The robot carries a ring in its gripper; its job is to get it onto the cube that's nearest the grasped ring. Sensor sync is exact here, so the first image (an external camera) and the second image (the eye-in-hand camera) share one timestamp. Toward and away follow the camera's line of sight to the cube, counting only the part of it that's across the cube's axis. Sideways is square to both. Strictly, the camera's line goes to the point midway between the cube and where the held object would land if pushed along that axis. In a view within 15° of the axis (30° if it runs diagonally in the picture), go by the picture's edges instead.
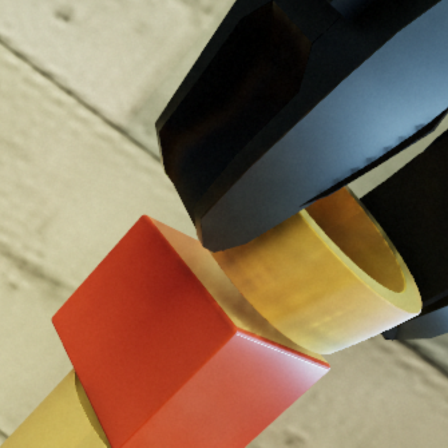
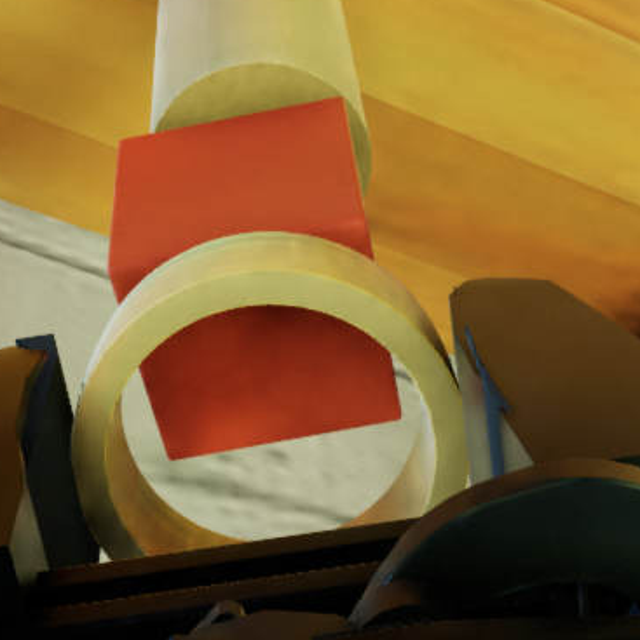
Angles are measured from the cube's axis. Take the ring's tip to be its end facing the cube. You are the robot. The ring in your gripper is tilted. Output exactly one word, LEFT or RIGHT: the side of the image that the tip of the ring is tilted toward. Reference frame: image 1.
LEFT

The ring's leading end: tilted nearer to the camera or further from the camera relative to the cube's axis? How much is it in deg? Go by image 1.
further, 10°

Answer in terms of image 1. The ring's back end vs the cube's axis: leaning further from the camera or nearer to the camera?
nearer

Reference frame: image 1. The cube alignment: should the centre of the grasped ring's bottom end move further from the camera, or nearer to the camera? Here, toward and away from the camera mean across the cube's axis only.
nearer

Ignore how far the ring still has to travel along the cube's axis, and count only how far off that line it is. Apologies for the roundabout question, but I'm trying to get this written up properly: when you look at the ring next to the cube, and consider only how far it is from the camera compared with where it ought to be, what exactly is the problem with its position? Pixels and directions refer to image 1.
It's too far from the camera
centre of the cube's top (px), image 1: [233, 285]
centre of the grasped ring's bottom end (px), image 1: [256, 244]
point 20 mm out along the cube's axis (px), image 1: [313, 206]
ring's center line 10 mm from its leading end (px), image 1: [305, 215]
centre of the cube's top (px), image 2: [261, 349]
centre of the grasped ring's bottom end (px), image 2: [270, 408]
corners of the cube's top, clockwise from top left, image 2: [103, 266], [368, 217], [404, 423], [167, 465]
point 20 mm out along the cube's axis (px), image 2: [267, 460]
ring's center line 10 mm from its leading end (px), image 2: [270, 443]
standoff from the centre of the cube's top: 8.3 mm
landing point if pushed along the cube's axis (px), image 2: [268, 364]
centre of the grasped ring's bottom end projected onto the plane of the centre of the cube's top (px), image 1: [225, 276]

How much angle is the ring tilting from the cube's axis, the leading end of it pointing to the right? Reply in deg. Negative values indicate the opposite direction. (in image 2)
1
